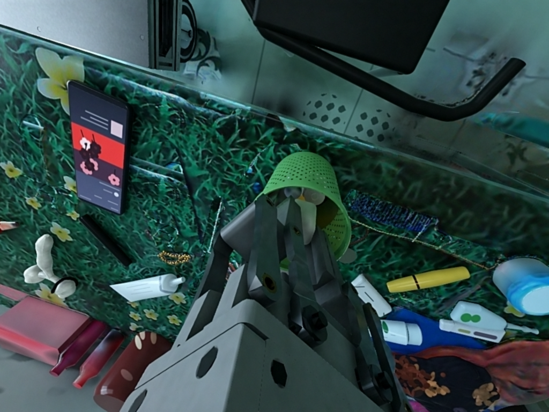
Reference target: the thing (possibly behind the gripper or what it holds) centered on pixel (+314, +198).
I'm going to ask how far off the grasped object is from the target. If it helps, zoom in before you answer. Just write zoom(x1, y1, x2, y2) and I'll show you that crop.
zoom(250, 160, 350, 260)
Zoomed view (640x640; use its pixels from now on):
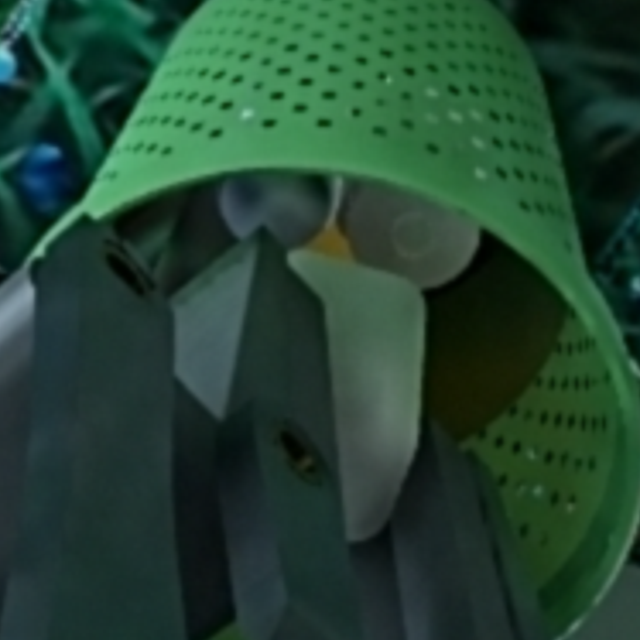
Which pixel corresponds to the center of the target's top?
[412, 245]
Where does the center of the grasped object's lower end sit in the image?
[335, 324]
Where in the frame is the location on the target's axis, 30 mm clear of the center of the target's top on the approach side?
[409, 341]
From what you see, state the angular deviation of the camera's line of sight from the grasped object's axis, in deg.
30 deg
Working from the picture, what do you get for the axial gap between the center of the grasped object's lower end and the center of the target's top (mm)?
28.4 mm
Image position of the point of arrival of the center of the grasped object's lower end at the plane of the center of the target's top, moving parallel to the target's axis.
[347, 236]
